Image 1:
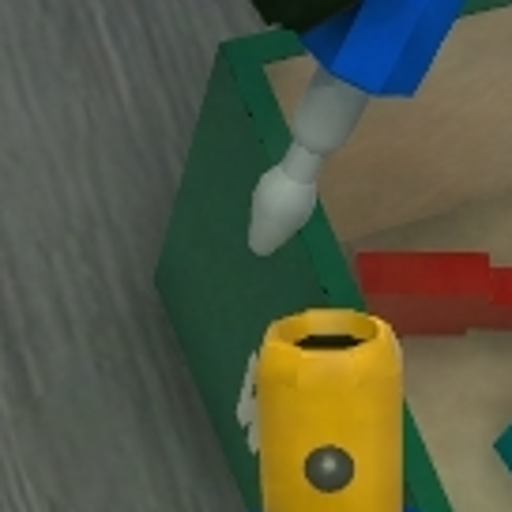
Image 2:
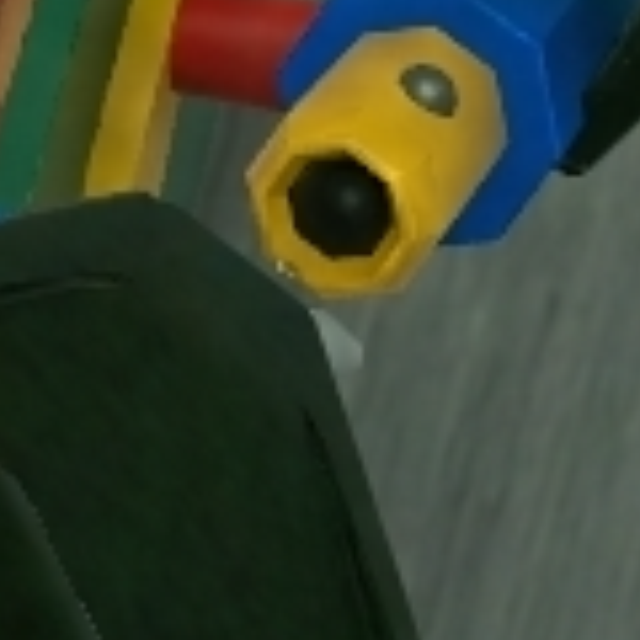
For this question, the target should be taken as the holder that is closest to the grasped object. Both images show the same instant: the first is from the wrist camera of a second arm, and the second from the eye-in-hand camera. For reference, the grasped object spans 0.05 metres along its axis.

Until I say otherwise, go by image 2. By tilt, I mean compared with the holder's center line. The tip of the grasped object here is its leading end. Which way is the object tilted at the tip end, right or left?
Right
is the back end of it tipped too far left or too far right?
left
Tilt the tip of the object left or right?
Left
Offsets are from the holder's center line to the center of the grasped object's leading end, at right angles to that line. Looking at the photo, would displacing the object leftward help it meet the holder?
Yes
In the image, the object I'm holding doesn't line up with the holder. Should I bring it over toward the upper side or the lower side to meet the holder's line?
upper
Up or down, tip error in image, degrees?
Down 24°
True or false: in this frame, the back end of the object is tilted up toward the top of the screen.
True
